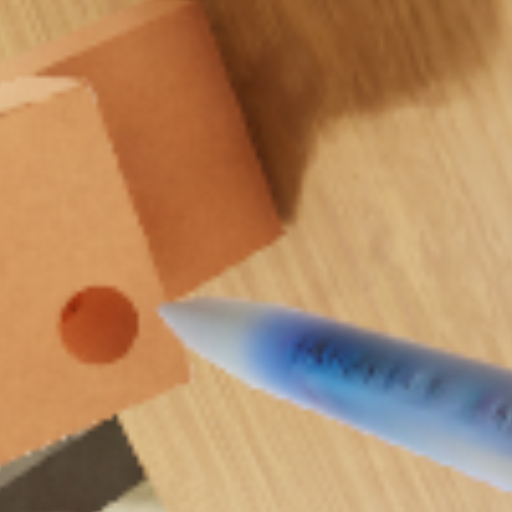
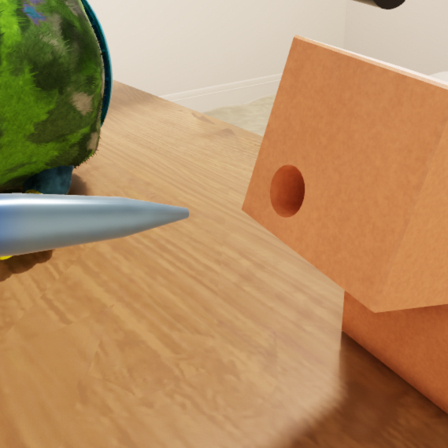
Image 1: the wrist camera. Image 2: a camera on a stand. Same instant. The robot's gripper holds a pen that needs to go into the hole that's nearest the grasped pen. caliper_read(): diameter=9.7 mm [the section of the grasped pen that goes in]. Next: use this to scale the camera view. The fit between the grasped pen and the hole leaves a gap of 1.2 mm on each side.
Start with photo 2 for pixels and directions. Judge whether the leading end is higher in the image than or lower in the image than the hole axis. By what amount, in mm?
Lower, 5.7 mm
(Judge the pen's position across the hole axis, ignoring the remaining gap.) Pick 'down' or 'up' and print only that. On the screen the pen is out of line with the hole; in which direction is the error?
down
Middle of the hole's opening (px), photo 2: (286, 191)
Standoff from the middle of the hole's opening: 29.0 mm
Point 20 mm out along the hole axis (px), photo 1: (137, 352)
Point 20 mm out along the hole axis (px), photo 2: (213, 185)
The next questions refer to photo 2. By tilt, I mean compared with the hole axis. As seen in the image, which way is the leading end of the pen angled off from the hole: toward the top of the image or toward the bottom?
top
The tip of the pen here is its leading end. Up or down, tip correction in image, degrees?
Down 5°
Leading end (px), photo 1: (165, 310)
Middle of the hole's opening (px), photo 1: (99, 325)
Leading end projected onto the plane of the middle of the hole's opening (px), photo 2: (299, 217)
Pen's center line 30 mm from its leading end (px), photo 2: (17, 224)
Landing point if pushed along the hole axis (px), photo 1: (105, 276)
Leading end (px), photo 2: (186, 213)
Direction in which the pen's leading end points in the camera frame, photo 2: [0.78, -0.02, 0.63]
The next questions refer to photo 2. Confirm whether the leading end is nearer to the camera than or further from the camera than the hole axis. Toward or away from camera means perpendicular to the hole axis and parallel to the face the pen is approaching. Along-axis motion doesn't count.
Nearer
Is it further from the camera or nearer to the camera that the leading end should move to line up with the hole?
Further
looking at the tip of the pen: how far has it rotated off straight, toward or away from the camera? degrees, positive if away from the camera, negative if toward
-2°
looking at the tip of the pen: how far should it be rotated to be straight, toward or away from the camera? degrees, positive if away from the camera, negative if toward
+2°
